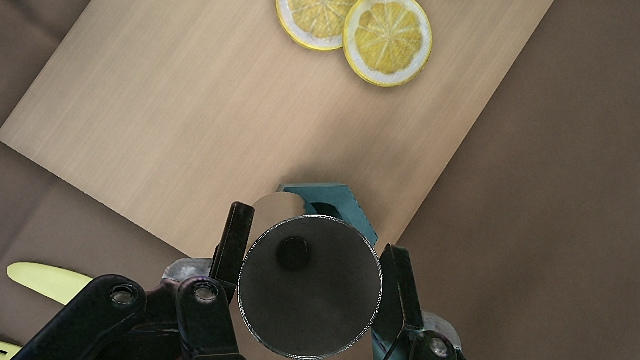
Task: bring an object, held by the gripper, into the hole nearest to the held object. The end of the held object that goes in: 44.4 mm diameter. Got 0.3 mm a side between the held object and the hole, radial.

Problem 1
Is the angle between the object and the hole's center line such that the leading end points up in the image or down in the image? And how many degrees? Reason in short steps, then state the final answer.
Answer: Leading end at (281, 231)
50 mm back along its center line: (290, 248)
If it were straight, that would be at (291, 249)
The difference has a component of 0.1 px up in the image
At about 2.19 px/mm, that's 0.1 / 2.19 = 0.0 mm
Its tail end leans asin(0.0 / 50) = 0° that way
Answer: 0 degrees
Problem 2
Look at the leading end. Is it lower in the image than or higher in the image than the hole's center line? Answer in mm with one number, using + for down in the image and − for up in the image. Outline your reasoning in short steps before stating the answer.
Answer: Leading end at (281, 231), hole at (317, 240)
Gap along the axis ≈ 8.8 mm
Pushed straight in, it lands at (280, 229)
Its miss has a component of 12.7 px up in the image
Scale that way ≈ 1.72 px/mm
Offset = 12.7 / 1.72 = 7.4 mm
Answer: -7.4
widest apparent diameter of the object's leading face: 81 px
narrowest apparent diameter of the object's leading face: 78 px
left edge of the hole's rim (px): (278, 242)
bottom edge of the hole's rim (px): (317, 279)
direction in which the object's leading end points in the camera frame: [-0.16, -0.05, 0.99]
